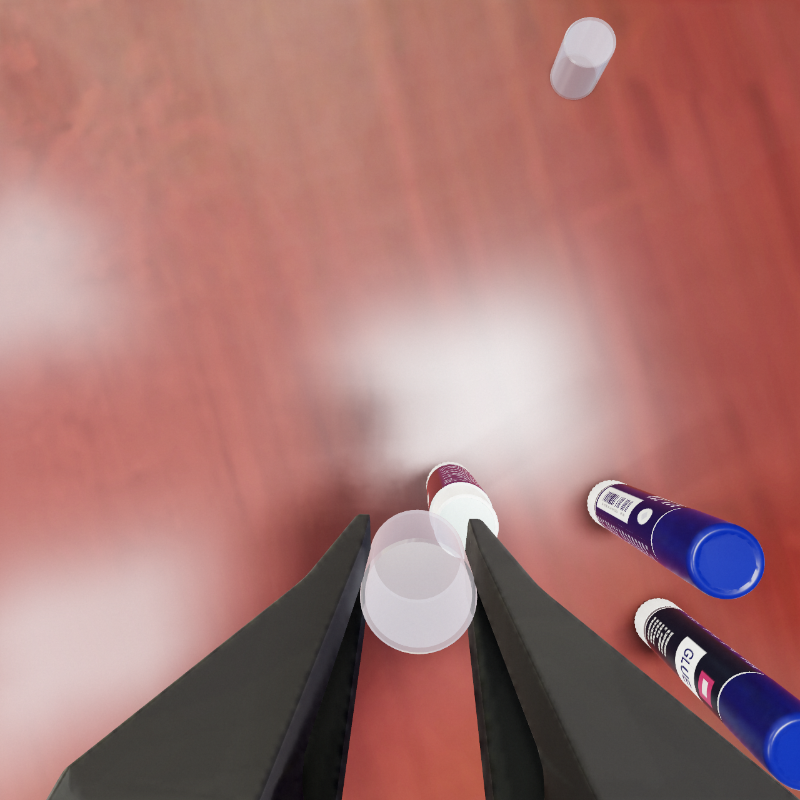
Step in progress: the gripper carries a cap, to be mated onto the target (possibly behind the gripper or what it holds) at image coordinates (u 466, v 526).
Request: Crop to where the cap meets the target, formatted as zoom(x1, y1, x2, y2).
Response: zoom(290, 400, 560, 670)
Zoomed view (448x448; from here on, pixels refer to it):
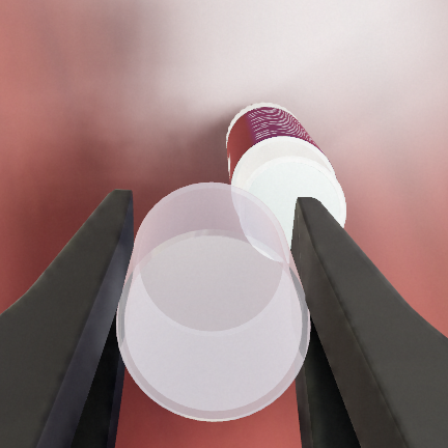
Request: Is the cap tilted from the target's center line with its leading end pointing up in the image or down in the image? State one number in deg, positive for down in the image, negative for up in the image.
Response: -2.1
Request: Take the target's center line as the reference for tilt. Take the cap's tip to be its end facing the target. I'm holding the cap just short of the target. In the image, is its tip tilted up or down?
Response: Up
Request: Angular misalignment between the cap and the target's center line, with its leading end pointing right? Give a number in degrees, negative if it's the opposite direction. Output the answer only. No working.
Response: -0.9
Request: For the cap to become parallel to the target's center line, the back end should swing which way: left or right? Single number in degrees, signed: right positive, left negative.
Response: -0.9
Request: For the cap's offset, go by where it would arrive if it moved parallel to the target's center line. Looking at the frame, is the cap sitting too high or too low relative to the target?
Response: Too high
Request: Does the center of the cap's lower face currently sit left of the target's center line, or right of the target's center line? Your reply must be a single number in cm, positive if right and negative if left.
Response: -1.7
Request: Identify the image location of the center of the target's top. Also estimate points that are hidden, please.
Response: (292, 210)
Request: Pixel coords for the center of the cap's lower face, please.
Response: (210, 259)
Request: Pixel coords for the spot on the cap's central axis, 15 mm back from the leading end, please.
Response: (212, 297)
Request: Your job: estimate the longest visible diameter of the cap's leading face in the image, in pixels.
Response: 157
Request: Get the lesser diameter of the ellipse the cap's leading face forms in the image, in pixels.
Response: 154
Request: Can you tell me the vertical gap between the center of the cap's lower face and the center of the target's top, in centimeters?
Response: 3.9
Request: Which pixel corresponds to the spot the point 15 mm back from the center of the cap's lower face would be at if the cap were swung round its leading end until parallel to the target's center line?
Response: (210, 293)
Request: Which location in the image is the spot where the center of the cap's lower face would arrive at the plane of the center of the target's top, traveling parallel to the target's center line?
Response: (211, 201)
